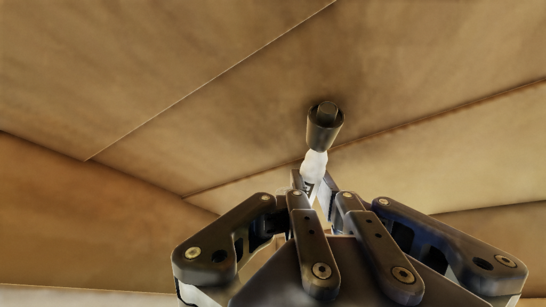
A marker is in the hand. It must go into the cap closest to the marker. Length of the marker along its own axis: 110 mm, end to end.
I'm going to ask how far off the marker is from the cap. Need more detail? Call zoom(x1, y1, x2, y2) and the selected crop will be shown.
zoom(280, 110, 380, 210)
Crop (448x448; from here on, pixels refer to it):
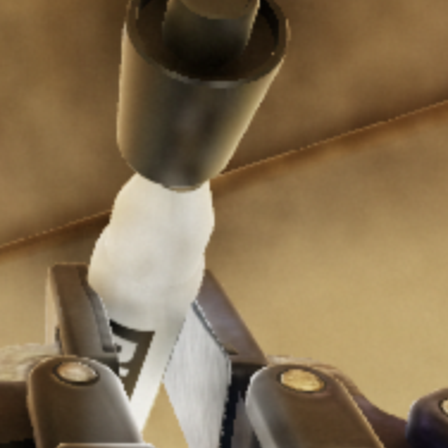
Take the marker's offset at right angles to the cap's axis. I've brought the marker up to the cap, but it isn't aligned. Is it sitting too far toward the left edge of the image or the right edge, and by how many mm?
The right edge, 1.6 mm
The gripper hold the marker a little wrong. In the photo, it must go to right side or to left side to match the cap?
Left side
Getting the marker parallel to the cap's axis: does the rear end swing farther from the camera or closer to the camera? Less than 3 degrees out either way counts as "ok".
Farther
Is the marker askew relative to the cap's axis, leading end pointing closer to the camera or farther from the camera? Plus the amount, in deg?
4.3 degrees farther
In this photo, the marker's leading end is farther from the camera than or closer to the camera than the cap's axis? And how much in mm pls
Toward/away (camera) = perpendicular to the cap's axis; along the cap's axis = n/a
1.7 mm closer
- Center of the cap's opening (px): (173, 141)
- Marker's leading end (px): (178, 169)
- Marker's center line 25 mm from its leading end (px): (145, 271)
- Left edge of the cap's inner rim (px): (120, 127)
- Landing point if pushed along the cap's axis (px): (182, 154)
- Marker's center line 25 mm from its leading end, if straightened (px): (149, 262)
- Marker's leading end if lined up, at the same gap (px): (169, 157)
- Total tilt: 4.4 degrees
